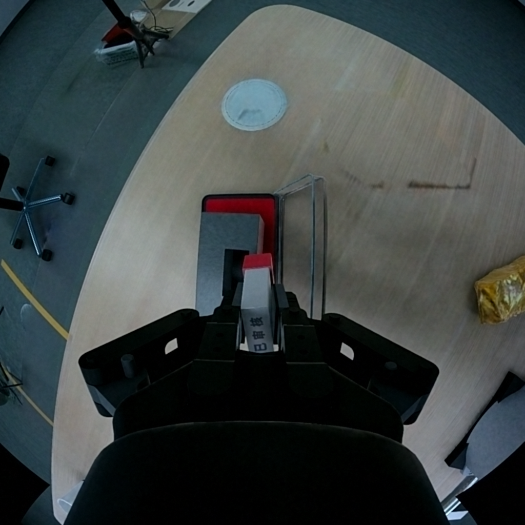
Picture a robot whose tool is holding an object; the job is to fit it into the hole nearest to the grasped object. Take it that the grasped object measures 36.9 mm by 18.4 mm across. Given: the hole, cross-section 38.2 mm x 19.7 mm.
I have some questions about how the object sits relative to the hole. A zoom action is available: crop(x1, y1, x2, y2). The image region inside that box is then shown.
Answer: crop(210, 220, 340, 350)
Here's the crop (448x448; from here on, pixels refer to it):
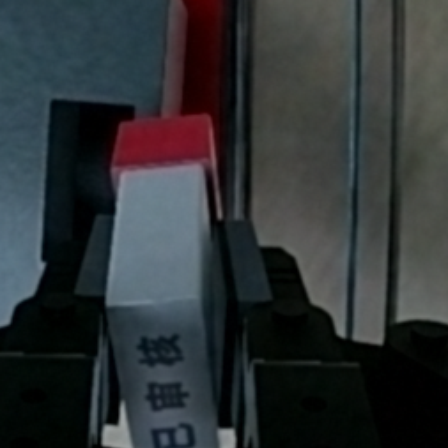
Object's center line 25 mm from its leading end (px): (172, 260)
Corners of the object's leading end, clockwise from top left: (119, 121), (210, 112), (226, 269), (142, 276)
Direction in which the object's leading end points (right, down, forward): [0.01, -0.40, 0.91]
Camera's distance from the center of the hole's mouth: 20.8 cm
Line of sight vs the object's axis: 27.2°

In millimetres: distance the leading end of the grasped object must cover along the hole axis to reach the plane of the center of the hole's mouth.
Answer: Hard to tell when looking along the axis: about 0 to 20 mm. A side view would settle it.
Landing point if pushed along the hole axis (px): (180, 192)
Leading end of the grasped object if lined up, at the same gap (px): (73, 189)

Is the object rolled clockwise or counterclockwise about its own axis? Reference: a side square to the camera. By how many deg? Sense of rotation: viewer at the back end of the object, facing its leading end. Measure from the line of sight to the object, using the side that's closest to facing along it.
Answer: 8.6° counterclockwise

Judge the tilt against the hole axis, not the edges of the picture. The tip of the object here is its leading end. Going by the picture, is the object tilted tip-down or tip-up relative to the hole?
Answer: tip-up

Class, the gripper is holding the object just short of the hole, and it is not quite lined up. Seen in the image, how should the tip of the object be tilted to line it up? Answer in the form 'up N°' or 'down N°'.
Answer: down 22.5°

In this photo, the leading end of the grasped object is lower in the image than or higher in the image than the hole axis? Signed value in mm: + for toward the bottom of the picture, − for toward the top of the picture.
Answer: 1.7

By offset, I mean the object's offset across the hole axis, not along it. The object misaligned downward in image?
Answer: Yes

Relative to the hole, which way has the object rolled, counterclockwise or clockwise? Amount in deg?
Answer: 9.4° counterclockwise

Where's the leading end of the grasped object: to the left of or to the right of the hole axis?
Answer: Right
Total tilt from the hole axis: 22.7°
